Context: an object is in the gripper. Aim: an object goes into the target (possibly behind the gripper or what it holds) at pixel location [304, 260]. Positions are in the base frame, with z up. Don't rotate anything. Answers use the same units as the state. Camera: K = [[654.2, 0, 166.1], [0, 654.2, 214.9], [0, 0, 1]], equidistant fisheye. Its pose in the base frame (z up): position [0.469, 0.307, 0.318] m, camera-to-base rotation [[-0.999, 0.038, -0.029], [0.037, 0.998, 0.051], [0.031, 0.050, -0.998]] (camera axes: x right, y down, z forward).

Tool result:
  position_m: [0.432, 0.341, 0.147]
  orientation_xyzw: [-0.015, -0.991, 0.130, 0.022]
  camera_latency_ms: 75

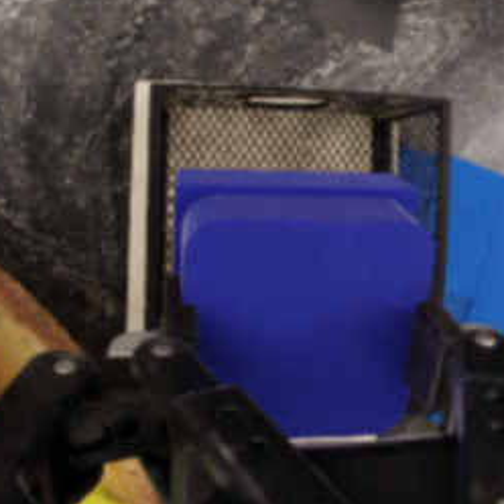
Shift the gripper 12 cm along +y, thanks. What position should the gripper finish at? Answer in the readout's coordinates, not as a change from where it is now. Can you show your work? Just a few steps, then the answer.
Now at [0.432, 0.341, 0.147]
Move by [0.000, 0.120, 0.000]
x: 0.432 + 0.000 = 0.432
y: 0.341 + 0.120 = 0.461
z: 0.147 + 0.000 = 0.147
Answer: [0.432, 0.461, 0.147]
